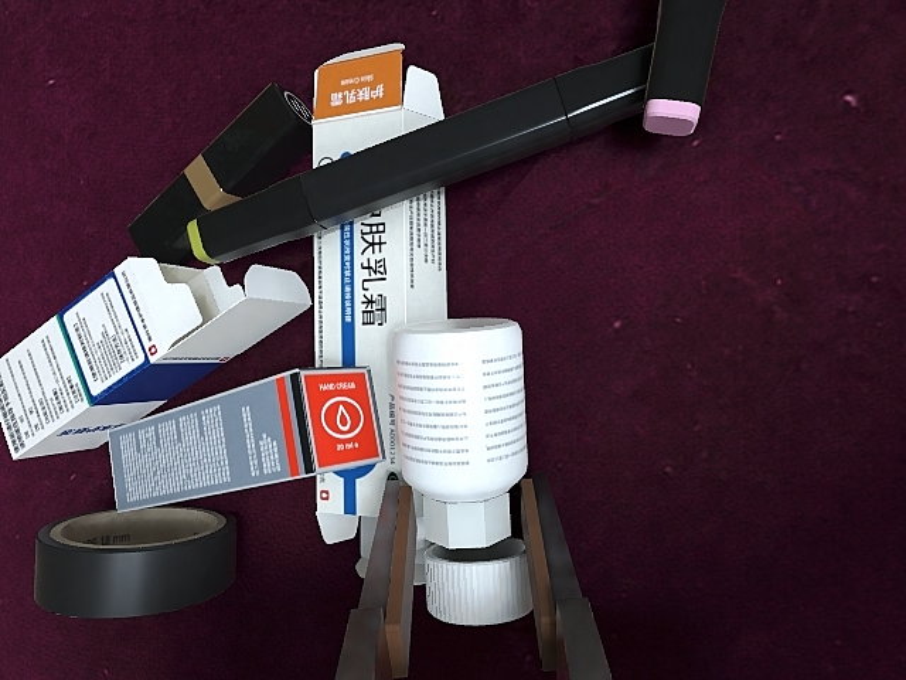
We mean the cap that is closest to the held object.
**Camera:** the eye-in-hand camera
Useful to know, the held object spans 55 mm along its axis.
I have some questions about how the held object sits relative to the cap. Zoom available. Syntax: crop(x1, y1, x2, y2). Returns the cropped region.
crop(310, 280, 660, 630)
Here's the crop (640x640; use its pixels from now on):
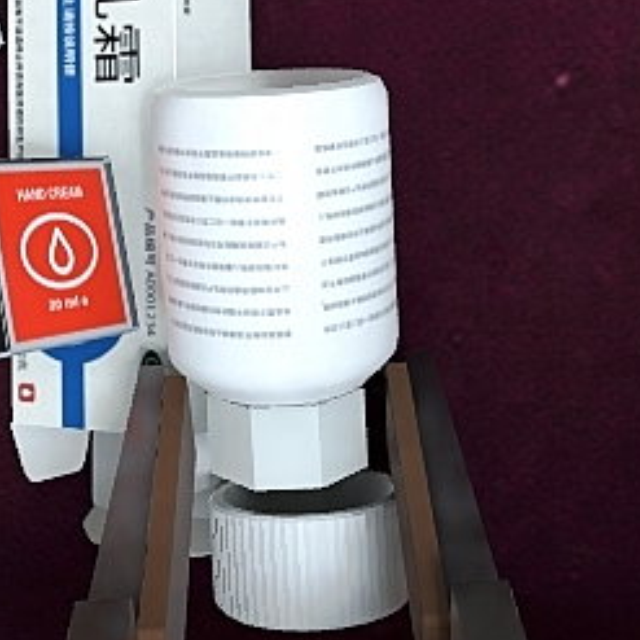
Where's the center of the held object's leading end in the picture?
(289, 457)
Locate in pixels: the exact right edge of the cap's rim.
(395, 485)
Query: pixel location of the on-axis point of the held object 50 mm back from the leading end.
(269, 116)
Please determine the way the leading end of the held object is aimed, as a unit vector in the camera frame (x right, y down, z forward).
[0.06, 0.99, 0.11]
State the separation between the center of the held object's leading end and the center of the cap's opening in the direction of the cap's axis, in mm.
5.4 mm
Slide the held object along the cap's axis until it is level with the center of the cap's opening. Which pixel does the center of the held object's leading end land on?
(291, 495)
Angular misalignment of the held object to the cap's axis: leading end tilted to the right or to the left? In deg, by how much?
0°
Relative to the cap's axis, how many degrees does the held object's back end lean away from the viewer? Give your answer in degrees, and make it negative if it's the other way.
-9
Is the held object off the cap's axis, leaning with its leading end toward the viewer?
no
